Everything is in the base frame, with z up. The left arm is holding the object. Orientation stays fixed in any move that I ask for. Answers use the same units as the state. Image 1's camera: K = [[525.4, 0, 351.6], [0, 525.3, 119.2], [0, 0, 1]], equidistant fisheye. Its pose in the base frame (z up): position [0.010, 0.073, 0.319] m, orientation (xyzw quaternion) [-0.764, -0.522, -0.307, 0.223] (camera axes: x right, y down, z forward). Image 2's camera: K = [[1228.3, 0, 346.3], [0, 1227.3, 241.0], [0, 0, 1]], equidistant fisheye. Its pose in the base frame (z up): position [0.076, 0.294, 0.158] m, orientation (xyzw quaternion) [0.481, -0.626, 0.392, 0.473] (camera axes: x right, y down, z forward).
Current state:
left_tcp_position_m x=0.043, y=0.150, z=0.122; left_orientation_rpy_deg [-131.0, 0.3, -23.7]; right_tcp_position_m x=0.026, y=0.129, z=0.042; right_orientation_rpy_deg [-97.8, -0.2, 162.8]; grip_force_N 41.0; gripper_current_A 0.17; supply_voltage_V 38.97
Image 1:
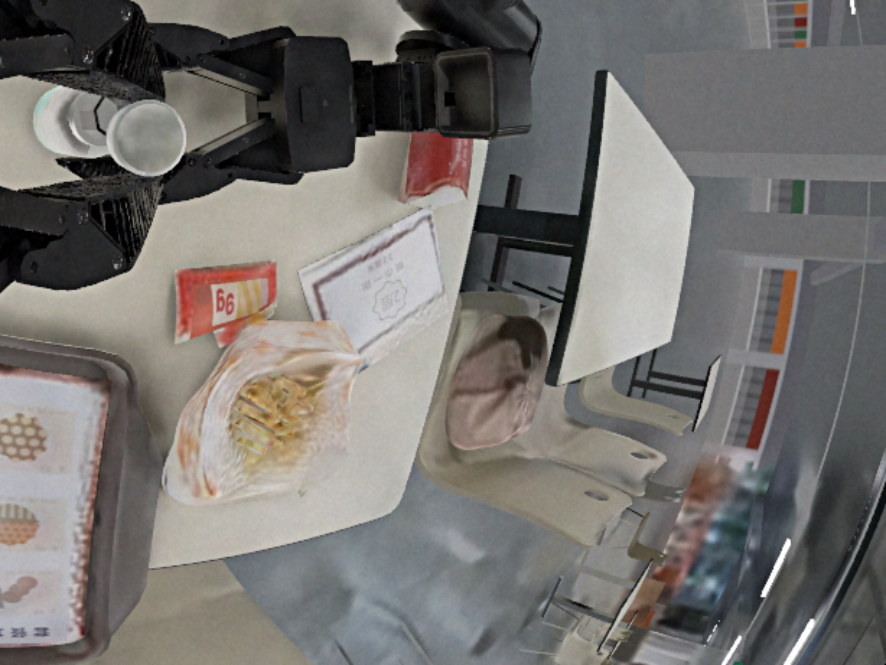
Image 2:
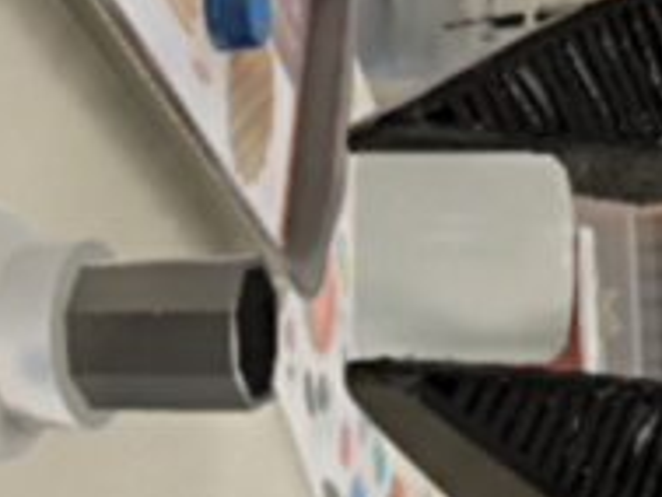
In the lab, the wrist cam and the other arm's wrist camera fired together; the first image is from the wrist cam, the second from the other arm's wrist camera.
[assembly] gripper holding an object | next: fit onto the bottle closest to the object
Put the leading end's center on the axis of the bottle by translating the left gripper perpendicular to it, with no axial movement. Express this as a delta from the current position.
x=-0.010, y=-0.001, z=0.000
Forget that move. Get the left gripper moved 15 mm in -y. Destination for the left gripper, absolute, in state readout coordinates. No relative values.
x=0.043, y=0.135, z=0.122
